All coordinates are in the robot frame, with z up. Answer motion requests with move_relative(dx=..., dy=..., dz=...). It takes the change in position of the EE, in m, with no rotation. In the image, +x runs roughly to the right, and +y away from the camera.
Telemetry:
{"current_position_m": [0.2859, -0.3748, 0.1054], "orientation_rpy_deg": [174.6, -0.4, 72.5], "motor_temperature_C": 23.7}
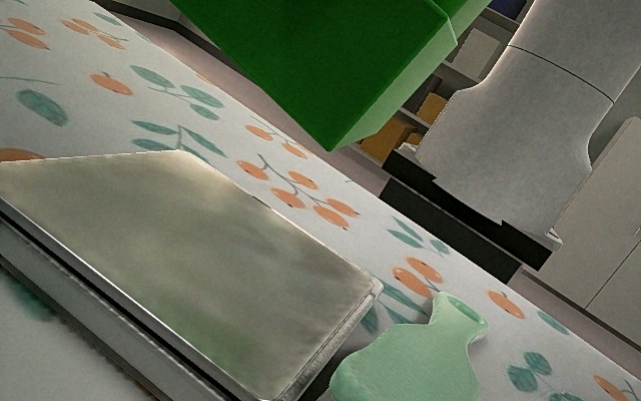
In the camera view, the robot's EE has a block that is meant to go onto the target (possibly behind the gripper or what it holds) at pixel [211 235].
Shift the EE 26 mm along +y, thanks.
move_relative(dx=0.0000, dy=0.0260, dz=0.0000)
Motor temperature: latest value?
23.7 C
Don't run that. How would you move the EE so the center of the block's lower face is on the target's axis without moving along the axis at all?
move_relative(dx=0.0047, dy=-0.0004, dz=0.0000)
